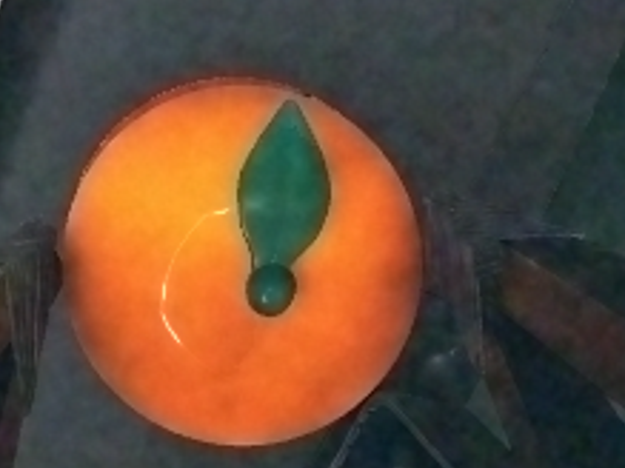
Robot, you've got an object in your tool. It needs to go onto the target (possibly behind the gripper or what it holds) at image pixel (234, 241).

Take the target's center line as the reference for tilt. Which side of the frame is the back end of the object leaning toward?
Right

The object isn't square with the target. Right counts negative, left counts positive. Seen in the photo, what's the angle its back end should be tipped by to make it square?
3°

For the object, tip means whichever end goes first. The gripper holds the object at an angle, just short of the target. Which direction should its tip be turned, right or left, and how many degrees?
Right, 3 degrees

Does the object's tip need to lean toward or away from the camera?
It needs to lean toward the camera.

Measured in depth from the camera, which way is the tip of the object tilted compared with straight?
Away from the camera
